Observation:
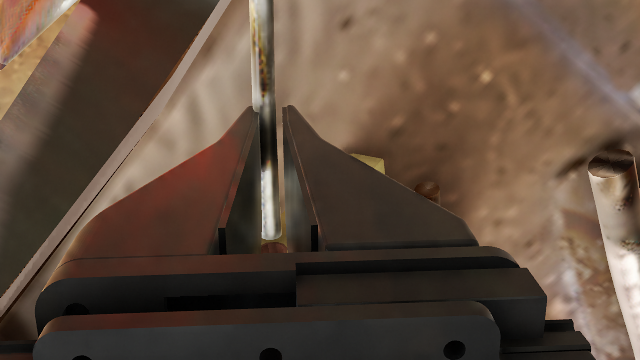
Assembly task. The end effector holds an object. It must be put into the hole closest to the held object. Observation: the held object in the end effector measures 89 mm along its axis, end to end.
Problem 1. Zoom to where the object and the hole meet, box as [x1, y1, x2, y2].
[160, 120, 350, 310]
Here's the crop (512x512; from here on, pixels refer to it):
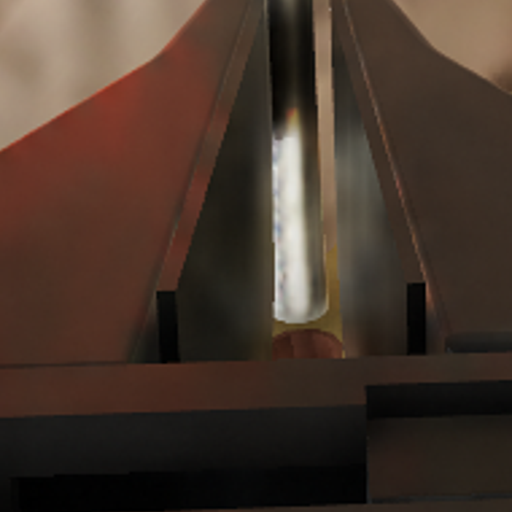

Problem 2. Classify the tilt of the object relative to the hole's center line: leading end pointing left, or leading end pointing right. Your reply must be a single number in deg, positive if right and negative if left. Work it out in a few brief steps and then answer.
Leading end at (297, 306)
20 mm back along its center line: (289, 111)
If it were straight, that would be at (257, 120)
The difference has a component of 33.4 px right
At about 11.7 px/mm, that's 33.4 / 11.7 = 2.9 mm
Its back end leans asin(2.9 / 20) = 8° that way, so its leading end points left
So: -8

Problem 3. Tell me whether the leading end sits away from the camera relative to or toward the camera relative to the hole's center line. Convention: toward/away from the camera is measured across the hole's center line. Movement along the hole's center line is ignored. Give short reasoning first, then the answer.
Leading end at (297, 306), hole at (300, 353)
Gap along the axis ≈ 1.4 mm
Pushed straight in, it lands at (299, 318)
Its miss has a component of 33.9 px away from the camera
Scale that way ≈ 6.62 px/mm
Offset = 33.9 / 6.62 = 5.1 mm
So: away

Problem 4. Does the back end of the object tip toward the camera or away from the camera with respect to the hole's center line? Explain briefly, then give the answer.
If it were straight, the object would be seen about 54° from end-on
It's seen about 57° from end-on
Its back end leans 57 - 54 = 3° away from the camera, so its leading end points toward the camera
So: away

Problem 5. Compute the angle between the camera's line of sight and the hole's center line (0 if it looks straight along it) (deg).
53°

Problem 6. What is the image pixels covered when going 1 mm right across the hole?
11.3

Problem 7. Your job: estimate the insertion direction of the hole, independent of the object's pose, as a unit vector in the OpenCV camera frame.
[0.13, 0.83, 0.53]

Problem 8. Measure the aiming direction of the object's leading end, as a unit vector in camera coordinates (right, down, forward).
[0.00, 0.87, 0.49]

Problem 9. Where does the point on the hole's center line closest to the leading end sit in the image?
(297, 340)
